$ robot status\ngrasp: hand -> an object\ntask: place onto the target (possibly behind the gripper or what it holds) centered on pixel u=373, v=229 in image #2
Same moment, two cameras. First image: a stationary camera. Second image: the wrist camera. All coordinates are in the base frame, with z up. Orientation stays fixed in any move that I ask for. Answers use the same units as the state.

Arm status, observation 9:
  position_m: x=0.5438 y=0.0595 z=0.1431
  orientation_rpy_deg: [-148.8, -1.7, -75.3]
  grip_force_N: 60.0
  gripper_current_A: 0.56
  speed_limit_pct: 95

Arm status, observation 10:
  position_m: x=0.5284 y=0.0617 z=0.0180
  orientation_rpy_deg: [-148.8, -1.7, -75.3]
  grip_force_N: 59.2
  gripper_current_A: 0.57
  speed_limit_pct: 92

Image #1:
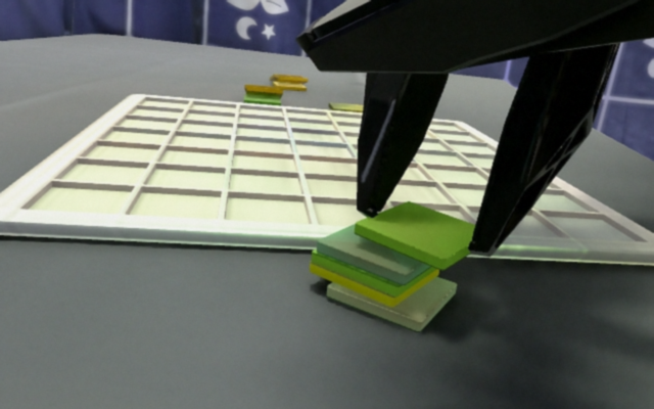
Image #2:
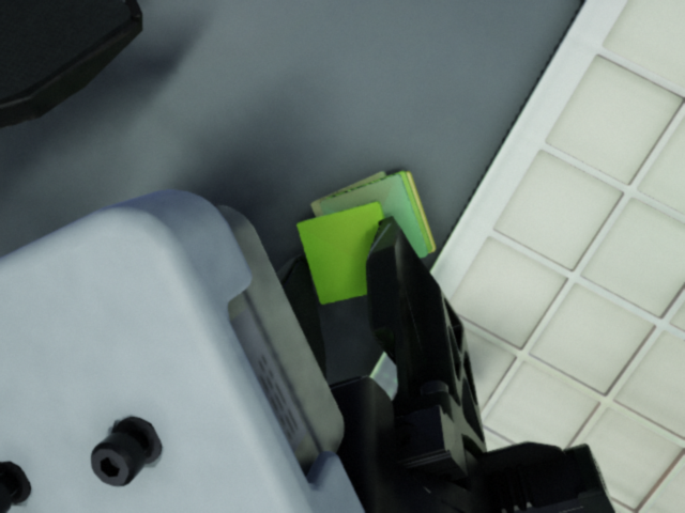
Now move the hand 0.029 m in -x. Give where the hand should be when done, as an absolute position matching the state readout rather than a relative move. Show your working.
Now at x=0.5284 y=0.0617 z=0.0180
Move by x=-0.0290 y=0.0000 z=0.0000
x: 0.5284 - 0.0290 = 0.4994
y: 0.0617 + 0.0000 = 0.0617
z: 0.0180 + 0.0000 = 0.0180
Answer: x=0.4994 y=0.0617 z=0.0180
